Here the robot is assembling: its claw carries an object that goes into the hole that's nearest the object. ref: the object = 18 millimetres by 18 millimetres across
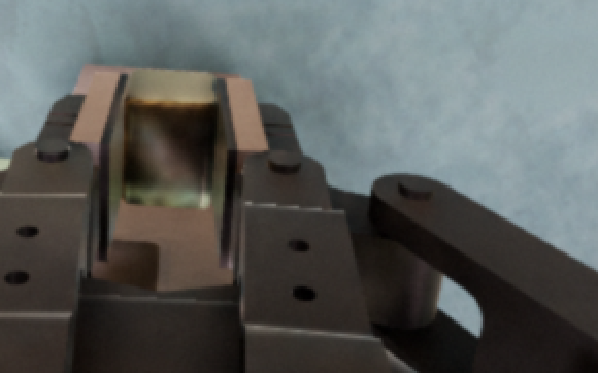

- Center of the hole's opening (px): [111, 264]
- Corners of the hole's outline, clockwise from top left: [70, 236], [159, 242], [156, 295], [57, 288]
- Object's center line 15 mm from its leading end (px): [170, 121]
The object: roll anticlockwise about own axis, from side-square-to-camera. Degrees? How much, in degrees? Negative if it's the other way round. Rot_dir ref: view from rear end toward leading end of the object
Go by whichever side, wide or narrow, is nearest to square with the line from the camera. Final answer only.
-1
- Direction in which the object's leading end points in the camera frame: [-0.04, 0.92, 0.38]
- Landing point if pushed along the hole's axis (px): [160, 278]
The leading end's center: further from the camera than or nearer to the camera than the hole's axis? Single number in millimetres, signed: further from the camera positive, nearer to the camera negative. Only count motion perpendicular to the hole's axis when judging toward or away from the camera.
-4.5
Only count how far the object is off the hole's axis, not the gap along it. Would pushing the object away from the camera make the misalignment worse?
No
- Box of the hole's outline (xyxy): [57, 236, 159, 295]
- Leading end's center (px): [167, 187]
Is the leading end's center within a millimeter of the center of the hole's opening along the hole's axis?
No
